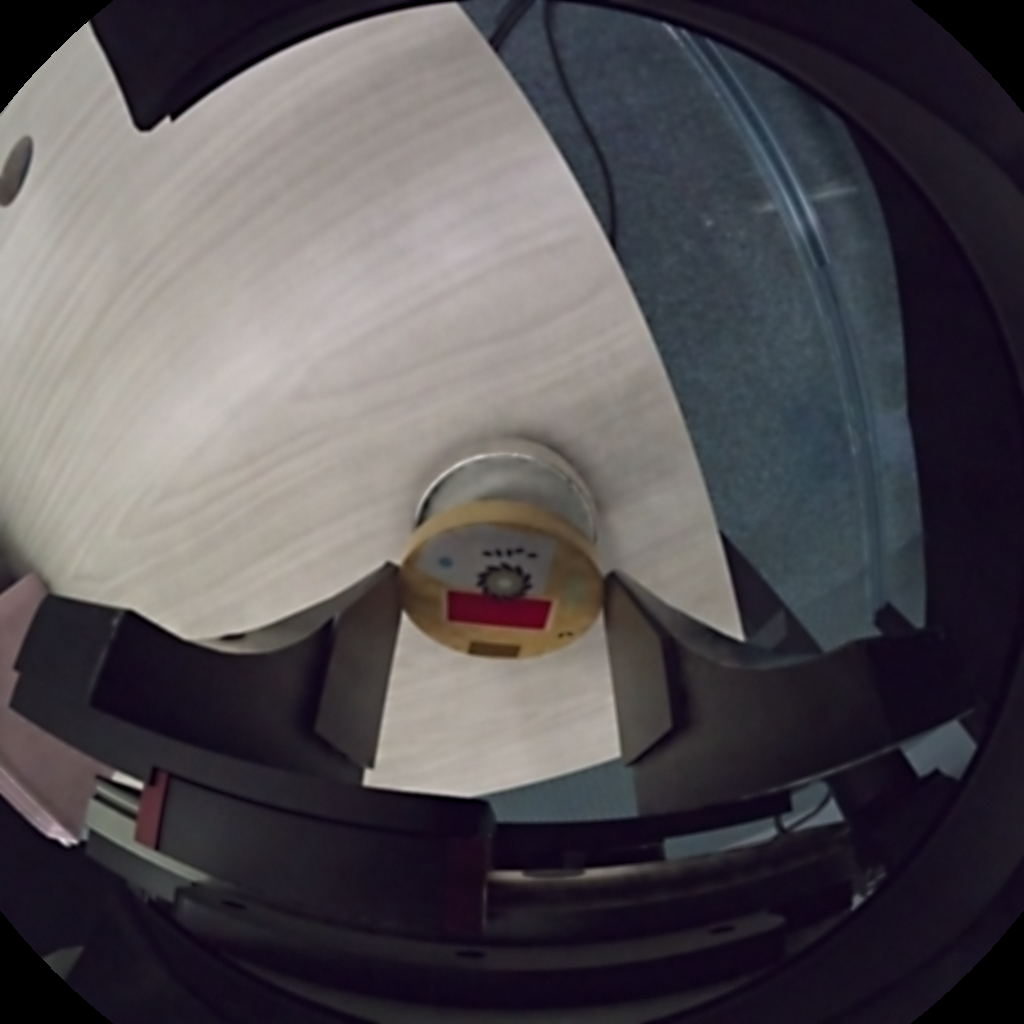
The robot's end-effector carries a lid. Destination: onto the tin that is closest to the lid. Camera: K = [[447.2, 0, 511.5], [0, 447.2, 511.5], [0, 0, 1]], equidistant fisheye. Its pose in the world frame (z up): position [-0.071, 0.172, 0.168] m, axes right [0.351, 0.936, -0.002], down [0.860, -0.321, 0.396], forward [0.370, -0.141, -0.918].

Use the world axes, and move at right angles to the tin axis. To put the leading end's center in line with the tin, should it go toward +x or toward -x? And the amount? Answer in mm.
-x, 9 mm
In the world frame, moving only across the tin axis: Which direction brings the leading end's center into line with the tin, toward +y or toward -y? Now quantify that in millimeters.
+y, 4 mm
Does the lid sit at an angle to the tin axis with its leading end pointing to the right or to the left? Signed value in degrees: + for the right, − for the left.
1
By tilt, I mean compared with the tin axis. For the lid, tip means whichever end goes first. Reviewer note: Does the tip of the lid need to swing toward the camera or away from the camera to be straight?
The tip needs to swing 14° away from the camera.
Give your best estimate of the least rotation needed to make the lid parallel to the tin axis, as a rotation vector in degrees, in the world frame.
[-7, -13, 0]
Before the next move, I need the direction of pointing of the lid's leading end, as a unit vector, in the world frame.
[-0.22, 0.11, -0.97]
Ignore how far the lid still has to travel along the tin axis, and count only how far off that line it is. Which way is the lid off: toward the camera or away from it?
Away from the camera, 10 mm.
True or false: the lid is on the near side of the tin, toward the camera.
False
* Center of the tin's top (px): (503, 542)
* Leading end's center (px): (501, 582)
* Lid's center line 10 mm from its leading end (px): (499, 604)
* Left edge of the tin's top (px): (410, 537)
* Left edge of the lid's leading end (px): (401, 575)
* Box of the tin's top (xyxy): [411, 451, 597, 617]
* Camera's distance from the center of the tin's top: 15.9 cm
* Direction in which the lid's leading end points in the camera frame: [0.03, -0.61, 0.79]
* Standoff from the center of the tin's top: 11 mm
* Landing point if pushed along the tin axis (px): (501, 566)
